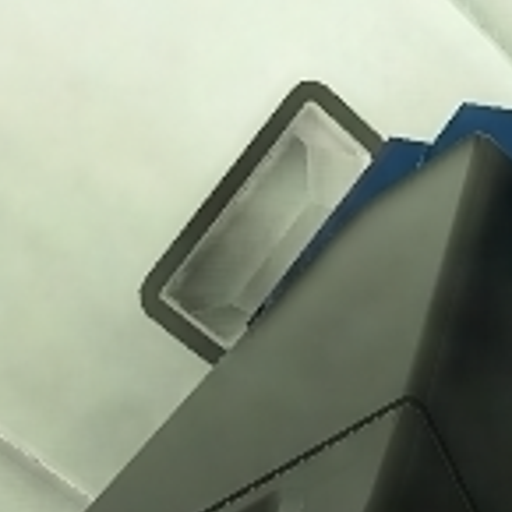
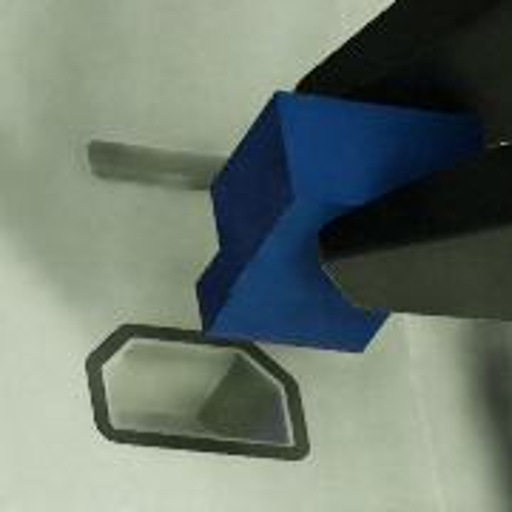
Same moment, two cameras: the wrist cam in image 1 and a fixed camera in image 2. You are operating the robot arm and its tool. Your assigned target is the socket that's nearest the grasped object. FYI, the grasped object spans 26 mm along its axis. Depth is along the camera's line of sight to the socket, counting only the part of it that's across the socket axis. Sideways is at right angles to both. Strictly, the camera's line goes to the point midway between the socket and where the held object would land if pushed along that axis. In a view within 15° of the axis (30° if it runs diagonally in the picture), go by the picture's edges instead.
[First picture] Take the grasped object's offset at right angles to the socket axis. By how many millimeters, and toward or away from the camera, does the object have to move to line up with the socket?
2 mm away from the camera.
